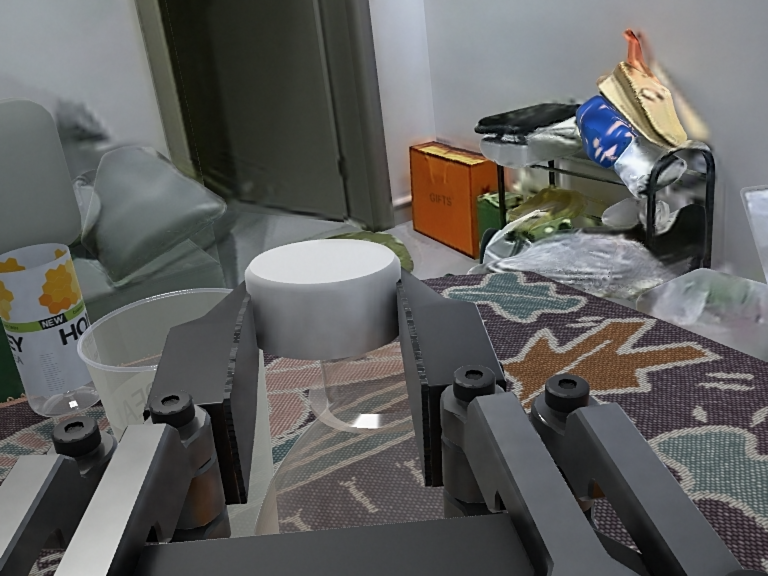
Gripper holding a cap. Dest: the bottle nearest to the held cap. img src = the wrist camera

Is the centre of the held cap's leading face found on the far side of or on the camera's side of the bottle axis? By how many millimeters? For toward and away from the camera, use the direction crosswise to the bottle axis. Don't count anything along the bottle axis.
Camera's side, 9.5 mm
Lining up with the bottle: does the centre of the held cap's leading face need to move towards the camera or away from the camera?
Away
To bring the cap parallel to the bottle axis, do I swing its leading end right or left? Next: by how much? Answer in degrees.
Right, 4 degrees
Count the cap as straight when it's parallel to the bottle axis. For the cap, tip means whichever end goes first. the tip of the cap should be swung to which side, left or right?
right
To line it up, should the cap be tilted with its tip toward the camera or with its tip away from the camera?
Tilt it 3° with its tip away from the camera.
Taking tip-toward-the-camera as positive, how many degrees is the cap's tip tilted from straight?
3 degrees
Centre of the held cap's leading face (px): (327, 328)
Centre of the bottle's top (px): (386, 381)
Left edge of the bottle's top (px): (308, 392)
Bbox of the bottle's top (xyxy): [308, 344, 464, 424]
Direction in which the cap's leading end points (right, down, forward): [0.05, 0.94, 0.34]
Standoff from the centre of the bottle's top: 20.2 mm
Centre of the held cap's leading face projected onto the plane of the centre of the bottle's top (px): (340, 409)
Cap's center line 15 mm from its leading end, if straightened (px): (317, 263)
